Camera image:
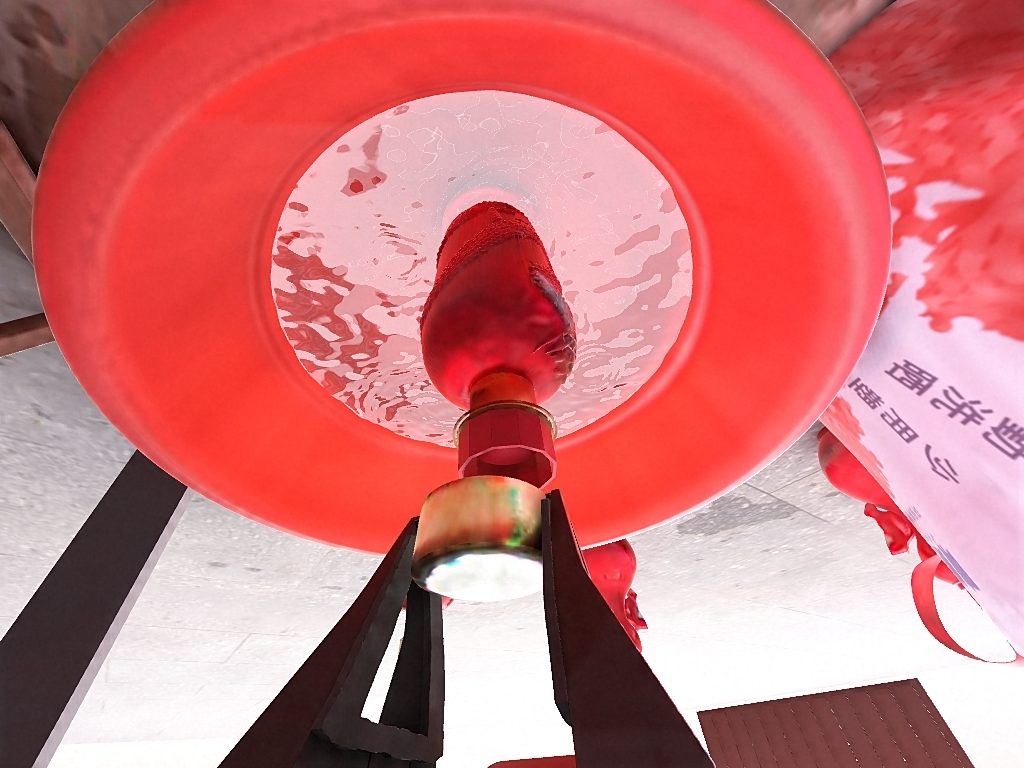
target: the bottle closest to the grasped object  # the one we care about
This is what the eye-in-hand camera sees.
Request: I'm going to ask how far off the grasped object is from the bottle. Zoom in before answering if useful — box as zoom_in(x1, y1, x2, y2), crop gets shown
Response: zoom_in(360, 400, 590, 630)
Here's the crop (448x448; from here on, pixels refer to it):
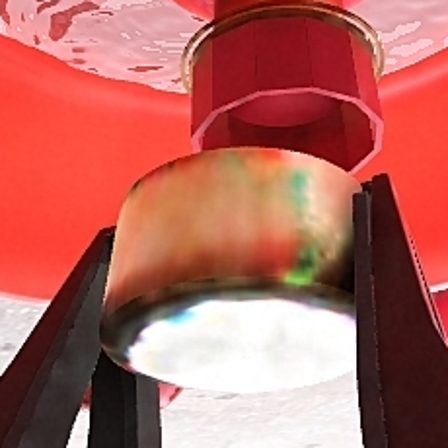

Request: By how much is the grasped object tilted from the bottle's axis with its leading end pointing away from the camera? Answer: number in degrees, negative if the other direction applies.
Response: 3

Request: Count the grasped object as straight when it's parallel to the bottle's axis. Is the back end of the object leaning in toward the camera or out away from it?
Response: toward

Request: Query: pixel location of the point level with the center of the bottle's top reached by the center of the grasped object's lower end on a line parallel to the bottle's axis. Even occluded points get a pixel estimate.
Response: (243, 128)

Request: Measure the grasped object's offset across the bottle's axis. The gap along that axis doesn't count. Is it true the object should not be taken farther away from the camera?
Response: No

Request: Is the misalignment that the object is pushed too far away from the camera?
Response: No

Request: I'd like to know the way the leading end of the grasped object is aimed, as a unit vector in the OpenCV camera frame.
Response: [-0.05, -0.68, 0.73]

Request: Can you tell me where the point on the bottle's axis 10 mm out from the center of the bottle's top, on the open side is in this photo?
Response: (291, 188)

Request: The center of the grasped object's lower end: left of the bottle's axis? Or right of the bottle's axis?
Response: Left

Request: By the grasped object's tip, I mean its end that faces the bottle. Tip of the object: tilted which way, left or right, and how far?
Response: 2° to the right

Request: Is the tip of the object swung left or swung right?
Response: It's swung right.

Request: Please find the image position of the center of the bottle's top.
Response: (288, 144)

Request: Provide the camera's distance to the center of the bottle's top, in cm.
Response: 16.1 cm

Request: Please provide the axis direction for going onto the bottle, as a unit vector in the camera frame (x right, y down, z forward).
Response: [-0.08, -0.72, 0.69]

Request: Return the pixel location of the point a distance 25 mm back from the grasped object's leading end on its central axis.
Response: (246, 361)

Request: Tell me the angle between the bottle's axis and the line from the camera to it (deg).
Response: 59°

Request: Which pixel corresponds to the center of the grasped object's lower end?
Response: (246, 216)
